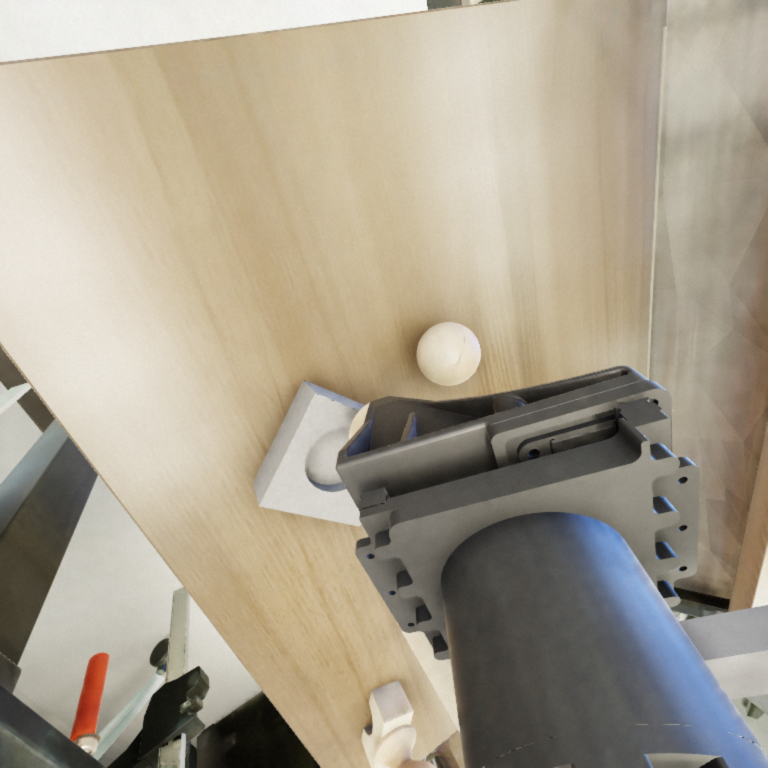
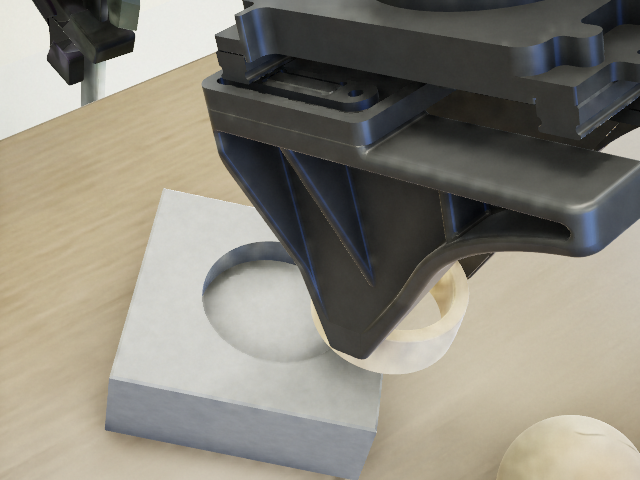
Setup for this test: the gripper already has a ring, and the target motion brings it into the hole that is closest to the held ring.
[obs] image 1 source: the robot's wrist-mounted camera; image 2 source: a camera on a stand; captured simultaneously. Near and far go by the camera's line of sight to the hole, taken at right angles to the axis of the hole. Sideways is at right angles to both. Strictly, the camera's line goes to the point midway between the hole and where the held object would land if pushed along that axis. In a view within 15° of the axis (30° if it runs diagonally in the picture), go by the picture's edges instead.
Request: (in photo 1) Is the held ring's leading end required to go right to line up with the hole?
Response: No
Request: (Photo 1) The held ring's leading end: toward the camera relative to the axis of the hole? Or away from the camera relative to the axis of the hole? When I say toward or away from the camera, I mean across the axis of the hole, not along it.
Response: Toward
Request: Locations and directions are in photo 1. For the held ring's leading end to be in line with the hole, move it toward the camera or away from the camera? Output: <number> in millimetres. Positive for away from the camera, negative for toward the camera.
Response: 4.4
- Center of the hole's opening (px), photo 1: (340, 460)
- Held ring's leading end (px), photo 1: (381, 431)
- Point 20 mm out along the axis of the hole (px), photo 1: (352, 476)
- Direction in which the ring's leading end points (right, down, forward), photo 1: [-0.43, -0.27, 0.86]
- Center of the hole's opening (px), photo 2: (277, 299)
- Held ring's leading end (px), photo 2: (383, 313)
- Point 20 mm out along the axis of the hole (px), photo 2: (288, 255)
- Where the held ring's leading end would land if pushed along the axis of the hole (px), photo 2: (372, 342)
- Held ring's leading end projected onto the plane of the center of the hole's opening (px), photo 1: (372, 422)
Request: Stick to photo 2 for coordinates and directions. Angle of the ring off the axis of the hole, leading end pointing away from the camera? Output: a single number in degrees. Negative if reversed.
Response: -1
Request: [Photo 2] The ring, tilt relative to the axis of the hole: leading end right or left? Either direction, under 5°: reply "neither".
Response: neither
